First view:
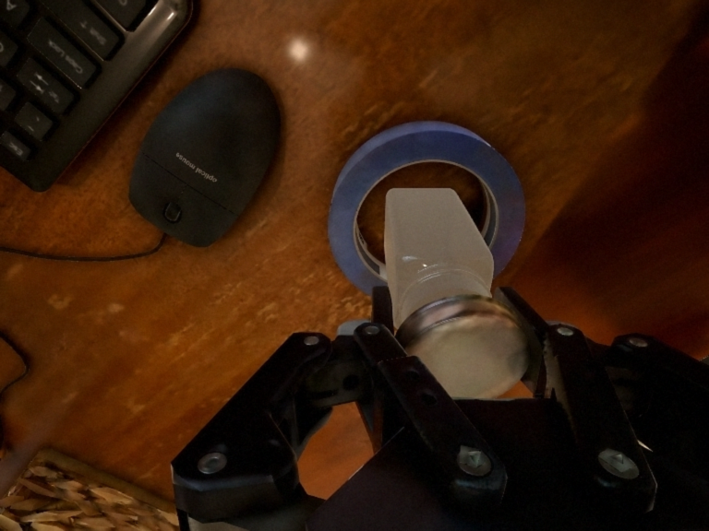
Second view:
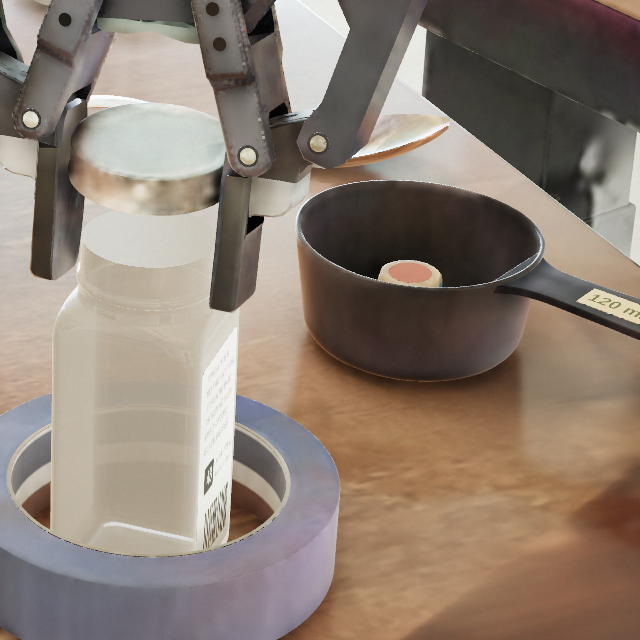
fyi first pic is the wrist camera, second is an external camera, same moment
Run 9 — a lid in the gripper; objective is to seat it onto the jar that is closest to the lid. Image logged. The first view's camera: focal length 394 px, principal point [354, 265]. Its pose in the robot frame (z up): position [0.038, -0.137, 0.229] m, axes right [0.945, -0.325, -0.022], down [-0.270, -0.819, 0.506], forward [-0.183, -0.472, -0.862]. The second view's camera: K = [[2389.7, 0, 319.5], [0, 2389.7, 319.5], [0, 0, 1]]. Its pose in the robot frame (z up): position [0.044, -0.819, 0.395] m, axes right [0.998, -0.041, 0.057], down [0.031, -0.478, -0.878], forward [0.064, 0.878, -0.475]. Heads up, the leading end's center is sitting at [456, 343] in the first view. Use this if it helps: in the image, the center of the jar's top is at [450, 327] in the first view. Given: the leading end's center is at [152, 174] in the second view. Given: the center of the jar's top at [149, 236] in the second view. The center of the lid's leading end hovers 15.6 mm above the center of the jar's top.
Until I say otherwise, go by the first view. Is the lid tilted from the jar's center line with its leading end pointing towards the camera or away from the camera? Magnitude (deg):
towards, 4°
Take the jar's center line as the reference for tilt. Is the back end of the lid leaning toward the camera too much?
No
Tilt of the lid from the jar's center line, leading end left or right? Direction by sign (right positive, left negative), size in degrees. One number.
-1
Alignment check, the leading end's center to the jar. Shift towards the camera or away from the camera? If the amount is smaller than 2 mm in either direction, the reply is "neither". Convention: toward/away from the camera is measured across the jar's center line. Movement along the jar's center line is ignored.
away
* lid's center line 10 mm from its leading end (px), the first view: [463, 365]
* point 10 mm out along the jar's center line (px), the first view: [455, 344]
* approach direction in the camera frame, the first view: [0.02, -0.51, 0.86]
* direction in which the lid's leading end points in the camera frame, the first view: [-0.01, -0.56, 0.83]
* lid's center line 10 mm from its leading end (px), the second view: [154, 141]
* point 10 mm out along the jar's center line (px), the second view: [150, 202]
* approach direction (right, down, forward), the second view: [-0.06, 0.88, 0.48]
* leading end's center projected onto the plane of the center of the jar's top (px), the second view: [151, 227]
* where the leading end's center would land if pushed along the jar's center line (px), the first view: [448, 316]
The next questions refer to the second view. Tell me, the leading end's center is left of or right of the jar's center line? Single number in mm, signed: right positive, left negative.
0
